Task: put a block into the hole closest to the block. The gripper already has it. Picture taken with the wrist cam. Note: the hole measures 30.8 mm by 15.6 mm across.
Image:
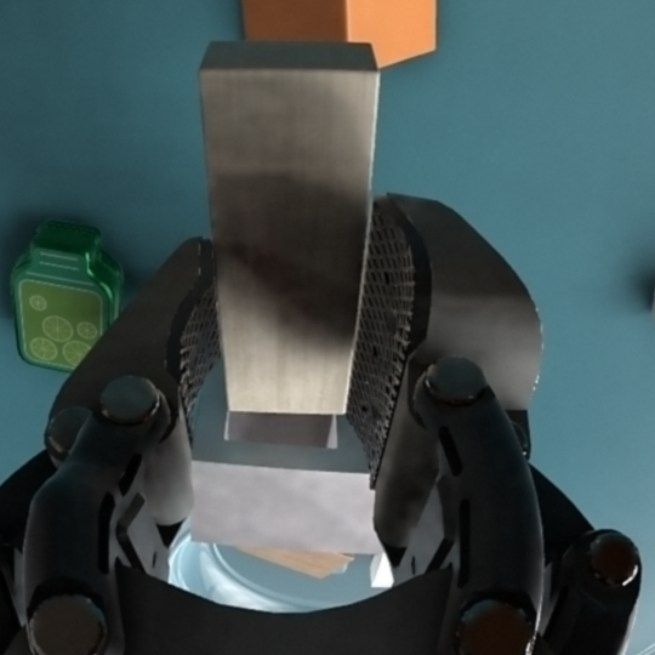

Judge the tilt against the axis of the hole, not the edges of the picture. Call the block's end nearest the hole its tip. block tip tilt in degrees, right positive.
4.3

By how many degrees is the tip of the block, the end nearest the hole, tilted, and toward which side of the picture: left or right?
4.3° to the right

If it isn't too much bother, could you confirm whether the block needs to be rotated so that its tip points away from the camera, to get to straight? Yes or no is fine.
No

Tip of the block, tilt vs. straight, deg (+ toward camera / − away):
-6.5°

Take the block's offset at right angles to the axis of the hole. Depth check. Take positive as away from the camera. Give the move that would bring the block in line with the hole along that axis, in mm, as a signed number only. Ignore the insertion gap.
+2

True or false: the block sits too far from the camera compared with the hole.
False
